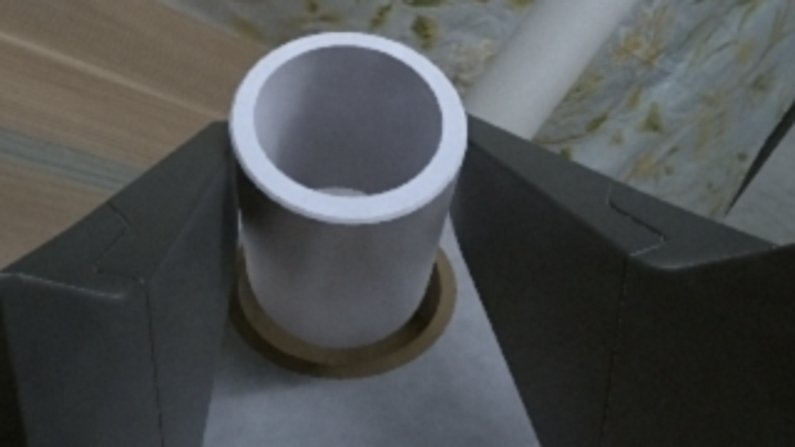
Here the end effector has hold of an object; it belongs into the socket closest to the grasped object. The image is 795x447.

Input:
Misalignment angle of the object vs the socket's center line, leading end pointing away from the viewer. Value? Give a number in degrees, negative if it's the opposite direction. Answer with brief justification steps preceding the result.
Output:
If it were straight, the object would be seen about 48° from end-on
It's seen about 27° from end-on
Its rear end leans 48 - 27 = 21° toward the viewer, so its leading end points away from the viewer
=> 21
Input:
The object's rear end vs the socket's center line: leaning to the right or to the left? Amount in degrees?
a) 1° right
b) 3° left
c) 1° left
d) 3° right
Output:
d
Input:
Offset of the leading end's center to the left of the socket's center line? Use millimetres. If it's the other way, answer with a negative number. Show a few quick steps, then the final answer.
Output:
Leading end at (337, 252), socket at (339, 276)
Gap along the axis ≈ 8.3 mm
Pushed straight in, it lands at (338, 287)
Its miss has a component of 0.7 px to the left
Scale that way ≈ 5.27 px/mm
Offset = 0.7 / 5.27 = 0.1 mm
=> 0.1
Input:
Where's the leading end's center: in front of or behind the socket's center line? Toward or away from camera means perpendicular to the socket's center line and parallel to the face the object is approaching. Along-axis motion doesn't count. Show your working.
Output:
Leading end at (337, 252), socket at (339, 276)
Gap along the axis ≈ 8.3 mm
Pushed straight in, it lands at (338, 287)
Its miss has a component of 10.7 px toward the viewer
Scale that way ≈ 3.98 px/mm
Offset = 10.7 / 3.98 = 2.7 mm
=> in front
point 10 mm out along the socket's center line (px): (337, 234)
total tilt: 22°
